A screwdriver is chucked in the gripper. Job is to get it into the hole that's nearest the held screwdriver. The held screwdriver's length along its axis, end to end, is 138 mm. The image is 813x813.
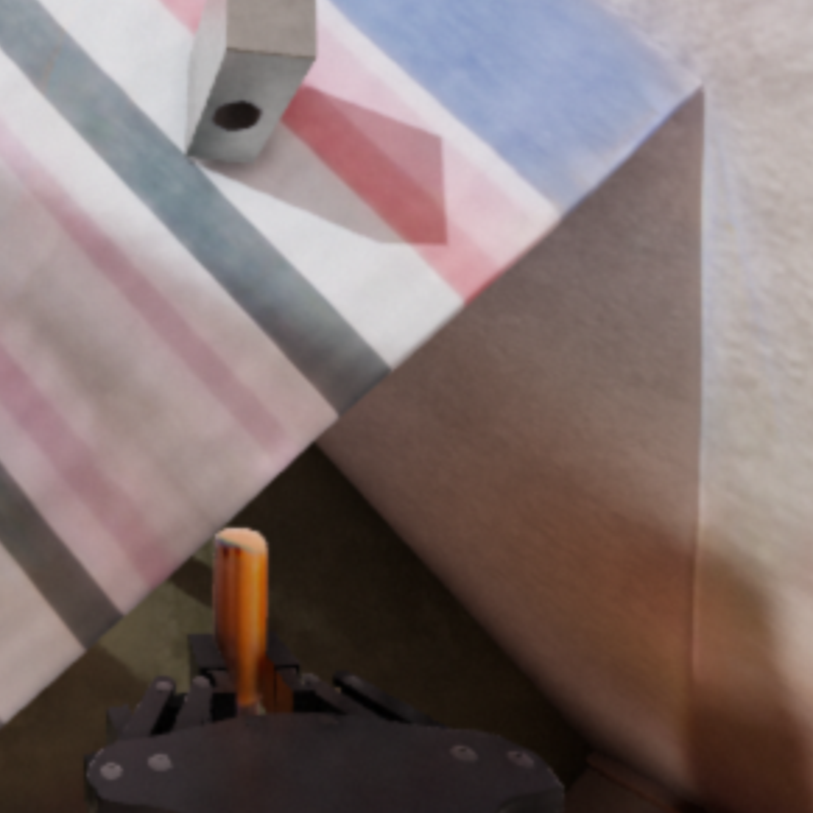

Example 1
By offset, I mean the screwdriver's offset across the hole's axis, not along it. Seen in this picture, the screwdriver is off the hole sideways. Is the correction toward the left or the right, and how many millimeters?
Toward the left, 3 mm

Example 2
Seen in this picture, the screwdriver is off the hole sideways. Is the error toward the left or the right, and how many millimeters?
Toward the right, 3 mm

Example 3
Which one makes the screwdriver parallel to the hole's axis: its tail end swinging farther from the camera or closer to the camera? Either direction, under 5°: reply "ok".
Closer

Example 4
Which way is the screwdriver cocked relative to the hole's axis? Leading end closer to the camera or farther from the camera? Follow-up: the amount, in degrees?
Closer, 15.2°
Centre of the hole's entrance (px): (236, 116)
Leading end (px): (240, 531)
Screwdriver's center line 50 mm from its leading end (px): (239, 698)
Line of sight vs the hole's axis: 55.1°
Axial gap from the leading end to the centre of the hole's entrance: 0.138 m
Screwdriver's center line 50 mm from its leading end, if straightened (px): (236, 721)
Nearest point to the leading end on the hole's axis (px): (228, 530)
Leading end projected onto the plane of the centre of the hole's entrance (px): (247, 112)
